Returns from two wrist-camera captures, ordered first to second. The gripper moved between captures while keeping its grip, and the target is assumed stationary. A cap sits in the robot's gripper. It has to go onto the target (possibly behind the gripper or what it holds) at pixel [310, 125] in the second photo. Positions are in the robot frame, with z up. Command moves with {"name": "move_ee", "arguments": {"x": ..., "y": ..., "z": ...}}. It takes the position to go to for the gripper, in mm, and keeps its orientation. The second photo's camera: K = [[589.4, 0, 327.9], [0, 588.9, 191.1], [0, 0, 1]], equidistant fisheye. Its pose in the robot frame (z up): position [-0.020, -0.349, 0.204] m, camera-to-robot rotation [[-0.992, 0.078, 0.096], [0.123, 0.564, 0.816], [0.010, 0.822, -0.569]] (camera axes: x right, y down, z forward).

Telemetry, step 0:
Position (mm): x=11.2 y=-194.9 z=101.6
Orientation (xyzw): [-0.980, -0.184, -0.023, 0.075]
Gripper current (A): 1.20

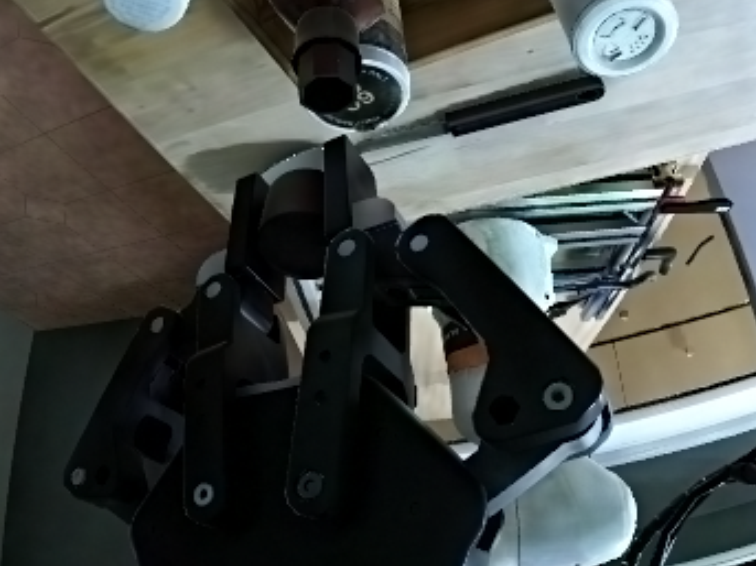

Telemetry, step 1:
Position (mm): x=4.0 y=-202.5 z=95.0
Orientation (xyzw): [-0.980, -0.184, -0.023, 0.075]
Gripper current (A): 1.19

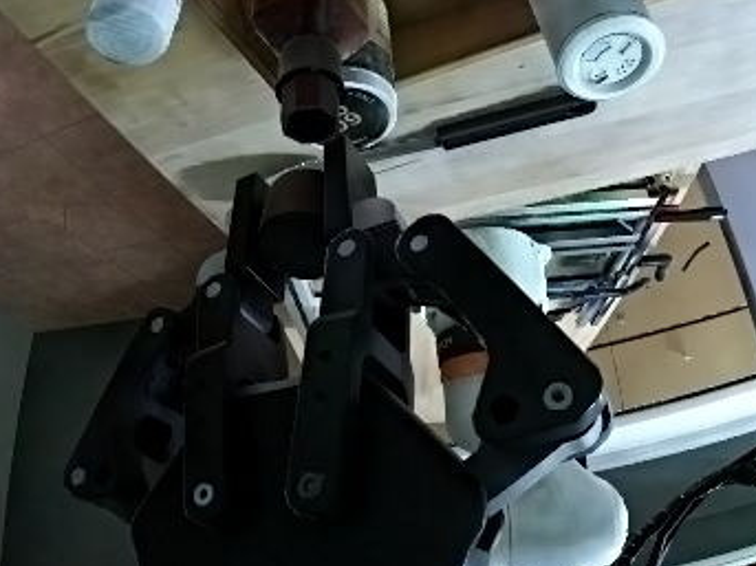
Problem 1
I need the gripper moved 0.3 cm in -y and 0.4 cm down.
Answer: {"name": "move_ee", "arguments": {"x": 4.0, "y": -205.5, "z": 91.0}}
